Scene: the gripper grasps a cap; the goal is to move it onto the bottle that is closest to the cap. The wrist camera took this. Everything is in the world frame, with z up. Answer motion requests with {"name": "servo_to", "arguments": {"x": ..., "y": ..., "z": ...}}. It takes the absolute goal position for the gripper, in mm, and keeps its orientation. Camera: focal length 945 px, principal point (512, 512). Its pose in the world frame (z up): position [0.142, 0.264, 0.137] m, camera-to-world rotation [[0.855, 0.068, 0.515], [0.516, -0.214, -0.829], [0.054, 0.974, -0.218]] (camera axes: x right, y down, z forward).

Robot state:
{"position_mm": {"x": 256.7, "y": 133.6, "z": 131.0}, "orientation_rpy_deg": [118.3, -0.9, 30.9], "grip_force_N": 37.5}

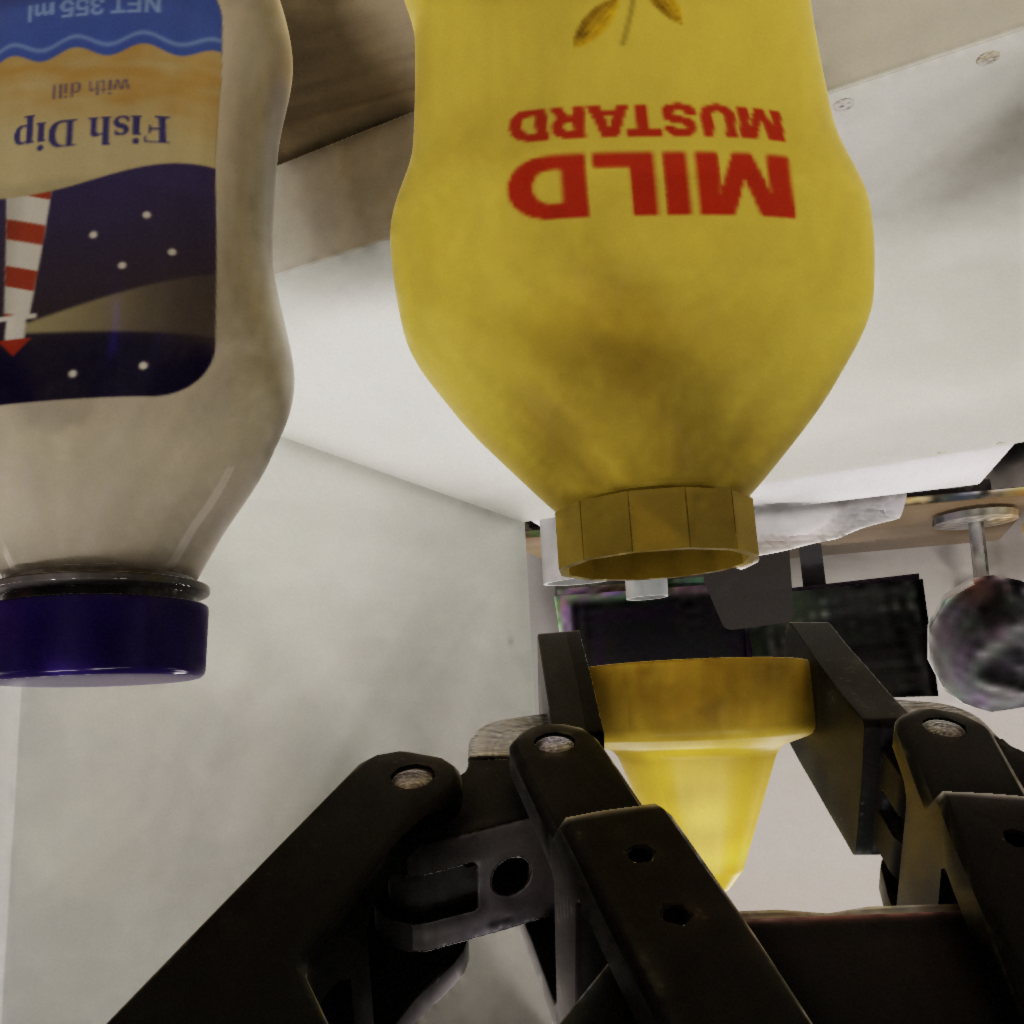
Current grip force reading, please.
37.5 N
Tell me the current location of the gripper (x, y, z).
{"x": 256.7, "y": 133.6, "z": 131.0}
